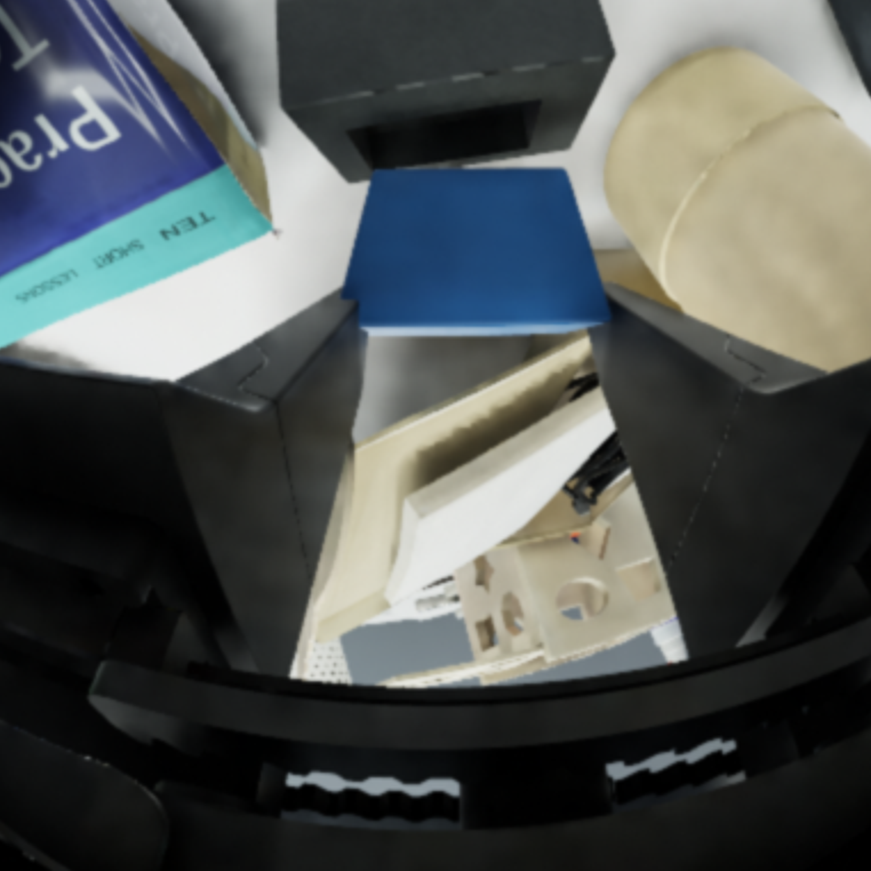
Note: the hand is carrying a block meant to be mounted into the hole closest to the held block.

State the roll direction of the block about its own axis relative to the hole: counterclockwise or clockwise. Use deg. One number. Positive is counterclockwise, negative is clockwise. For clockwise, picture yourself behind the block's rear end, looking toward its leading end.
-5

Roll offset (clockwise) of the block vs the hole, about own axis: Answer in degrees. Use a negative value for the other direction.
5

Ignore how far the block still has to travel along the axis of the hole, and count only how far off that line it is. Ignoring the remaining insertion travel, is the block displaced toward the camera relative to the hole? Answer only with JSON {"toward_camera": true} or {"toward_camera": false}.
{"toward_camera": true}
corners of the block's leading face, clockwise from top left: (370, 167), (568, 166), (536, 213), (384, 214)

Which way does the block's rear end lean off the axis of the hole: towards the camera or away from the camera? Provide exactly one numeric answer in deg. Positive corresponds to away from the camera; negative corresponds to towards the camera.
-4
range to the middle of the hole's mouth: 13.4 cm
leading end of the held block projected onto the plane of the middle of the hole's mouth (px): (453, 122)
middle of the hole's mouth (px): (447, 140)

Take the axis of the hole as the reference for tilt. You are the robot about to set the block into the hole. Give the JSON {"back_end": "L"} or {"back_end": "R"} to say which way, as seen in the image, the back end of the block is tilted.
{"back_end": "L"}

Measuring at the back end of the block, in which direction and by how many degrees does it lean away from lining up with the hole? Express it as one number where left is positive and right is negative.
+7°
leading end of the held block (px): (465, 193)

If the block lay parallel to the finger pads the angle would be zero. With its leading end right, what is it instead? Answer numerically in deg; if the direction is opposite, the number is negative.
-1

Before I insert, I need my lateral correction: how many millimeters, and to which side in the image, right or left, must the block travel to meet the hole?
2.1 mm, left
